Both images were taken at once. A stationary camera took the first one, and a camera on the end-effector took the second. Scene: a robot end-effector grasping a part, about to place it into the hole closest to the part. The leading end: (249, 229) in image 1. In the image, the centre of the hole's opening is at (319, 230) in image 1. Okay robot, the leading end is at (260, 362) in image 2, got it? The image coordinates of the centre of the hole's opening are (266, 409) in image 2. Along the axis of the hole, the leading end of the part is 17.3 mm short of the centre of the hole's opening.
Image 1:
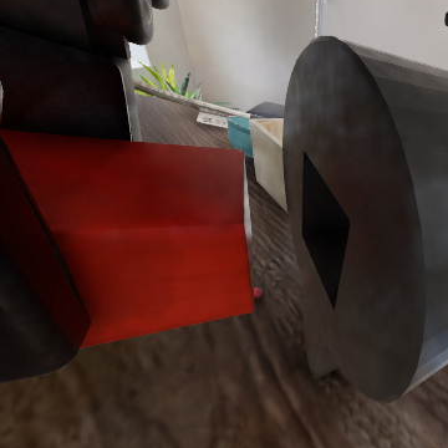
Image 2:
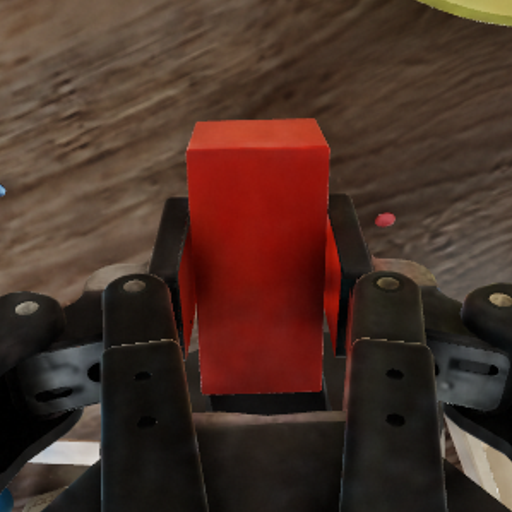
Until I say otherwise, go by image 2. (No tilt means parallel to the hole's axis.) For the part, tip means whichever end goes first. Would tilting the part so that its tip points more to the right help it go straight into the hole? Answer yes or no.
yes

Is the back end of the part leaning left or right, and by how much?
Right, 7°

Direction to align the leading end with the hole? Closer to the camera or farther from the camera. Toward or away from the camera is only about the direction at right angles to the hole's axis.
farther

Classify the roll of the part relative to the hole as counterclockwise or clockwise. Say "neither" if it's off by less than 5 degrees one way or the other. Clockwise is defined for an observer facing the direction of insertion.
neither

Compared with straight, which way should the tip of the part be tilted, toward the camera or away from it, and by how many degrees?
Toward the camera, 2°

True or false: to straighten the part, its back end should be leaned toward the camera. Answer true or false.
false
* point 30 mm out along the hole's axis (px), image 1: (187, 253)
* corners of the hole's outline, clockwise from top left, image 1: (303, 148), (350, 221), (334, 311), (301, 234)
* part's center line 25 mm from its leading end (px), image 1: (98, 238)
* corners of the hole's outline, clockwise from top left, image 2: (207, 384), (322, 369), (339, 440), (201, 457)
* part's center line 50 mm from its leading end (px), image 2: (257, 175)
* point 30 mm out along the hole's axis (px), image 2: (251, 313)
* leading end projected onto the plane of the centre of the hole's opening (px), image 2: (268, 417)
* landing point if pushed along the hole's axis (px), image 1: (319, 219)

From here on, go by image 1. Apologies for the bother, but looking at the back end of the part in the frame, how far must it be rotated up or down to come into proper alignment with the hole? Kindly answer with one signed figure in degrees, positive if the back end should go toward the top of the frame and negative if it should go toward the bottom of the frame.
-6°

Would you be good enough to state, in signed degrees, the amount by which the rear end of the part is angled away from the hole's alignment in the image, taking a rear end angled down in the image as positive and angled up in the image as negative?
-6°
